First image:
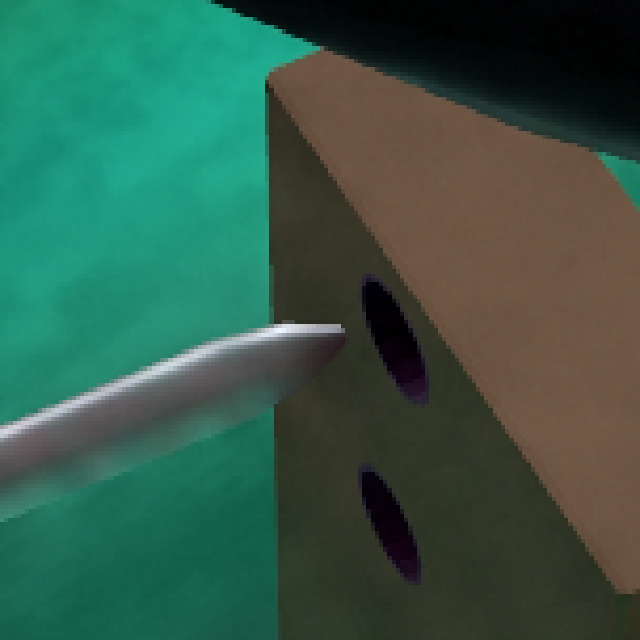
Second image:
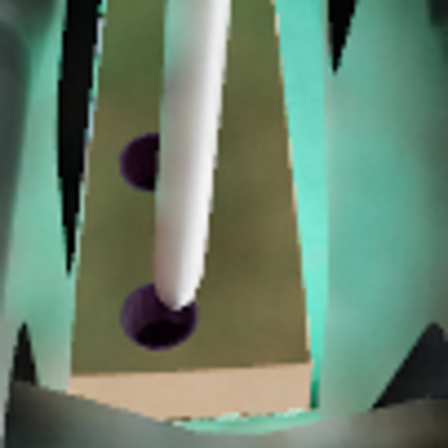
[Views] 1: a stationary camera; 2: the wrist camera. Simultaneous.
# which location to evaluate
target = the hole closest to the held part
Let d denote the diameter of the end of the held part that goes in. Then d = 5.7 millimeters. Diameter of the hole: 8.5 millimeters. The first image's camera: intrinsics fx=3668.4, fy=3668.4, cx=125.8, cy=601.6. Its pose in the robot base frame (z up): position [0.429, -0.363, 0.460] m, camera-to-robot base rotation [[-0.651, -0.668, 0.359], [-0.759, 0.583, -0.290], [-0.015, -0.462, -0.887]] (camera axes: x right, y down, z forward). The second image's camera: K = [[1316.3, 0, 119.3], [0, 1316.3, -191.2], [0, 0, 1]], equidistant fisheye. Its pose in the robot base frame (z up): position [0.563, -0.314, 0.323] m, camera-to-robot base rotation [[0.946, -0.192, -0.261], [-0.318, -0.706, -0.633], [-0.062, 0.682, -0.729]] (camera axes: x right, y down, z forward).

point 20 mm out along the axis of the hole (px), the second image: [148, 240]
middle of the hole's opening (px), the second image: [159, 315]
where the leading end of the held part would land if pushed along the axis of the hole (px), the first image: [379, 318]
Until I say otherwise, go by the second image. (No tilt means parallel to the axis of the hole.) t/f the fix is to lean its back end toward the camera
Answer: true
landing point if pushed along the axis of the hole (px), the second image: [175, 315]
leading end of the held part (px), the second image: [174, 305]
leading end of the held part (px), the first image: [343, 334]
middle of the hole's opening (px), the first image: [394, 340]
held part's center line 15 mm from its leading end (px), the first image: [133, 419]
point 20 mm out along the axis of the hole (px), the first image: [123, 462]
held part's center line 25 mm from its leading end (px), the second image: [185, 187]
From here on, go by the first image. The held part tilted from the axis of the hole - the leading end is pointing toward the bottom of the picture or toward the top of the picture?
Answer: down
